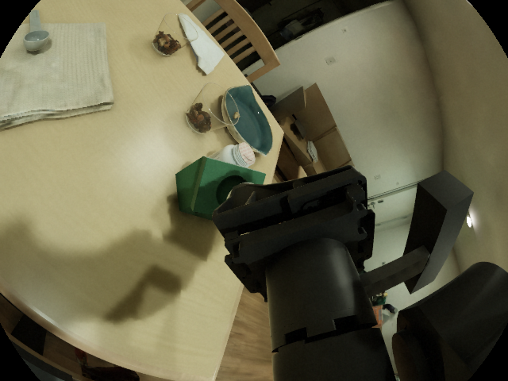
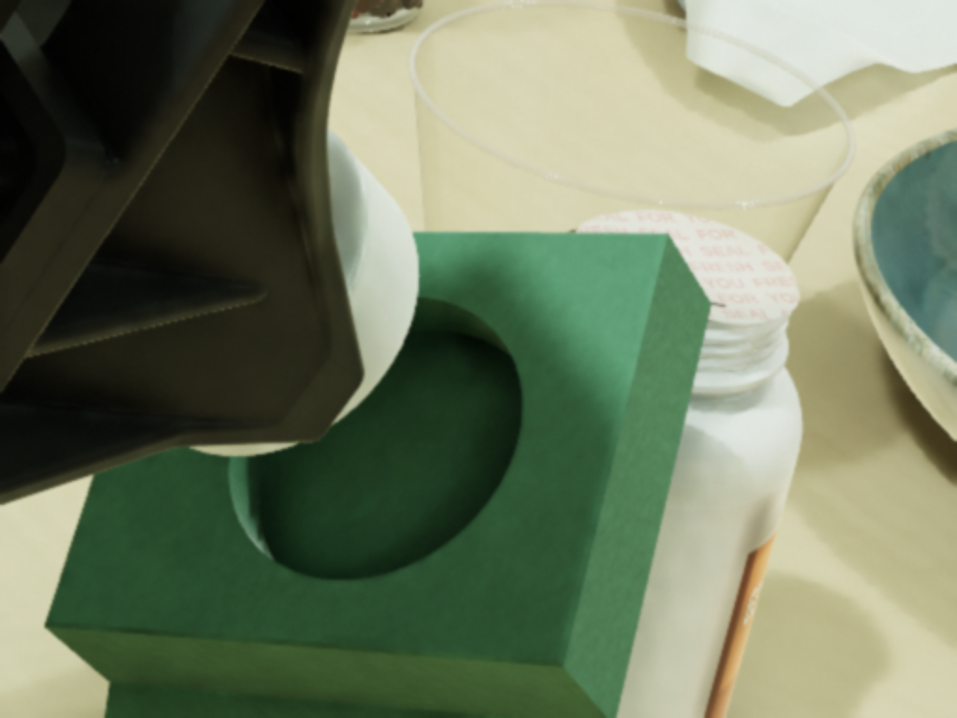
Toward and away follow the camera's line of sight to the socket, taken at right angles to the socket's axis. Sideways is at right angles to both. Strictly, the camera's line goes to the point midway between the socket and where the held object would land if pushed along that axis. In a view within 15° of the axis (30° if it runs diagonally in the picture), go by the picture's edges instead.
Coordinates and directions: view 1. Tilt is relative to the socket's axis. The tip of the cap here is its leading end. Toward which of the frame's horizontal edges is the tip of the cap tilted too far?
Toward the top edge
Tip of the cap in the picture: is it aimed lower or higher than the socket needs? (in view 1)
higher
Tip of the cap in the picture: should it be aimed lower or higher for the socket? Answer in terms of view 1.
lower
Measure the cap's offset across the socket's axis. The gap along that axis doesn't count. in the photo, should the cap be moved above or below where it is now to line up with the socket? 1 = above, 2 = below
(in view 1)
2
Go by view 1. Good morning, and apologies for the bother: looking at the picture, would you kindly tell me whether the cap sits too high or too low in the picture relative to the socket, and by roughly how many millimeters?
Too high, by 0.6 mm
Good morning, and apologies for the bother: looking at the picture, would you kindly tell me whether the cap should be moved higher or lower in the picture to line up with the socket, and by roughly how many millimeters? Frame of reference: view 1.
Lower, by 0.6 mm
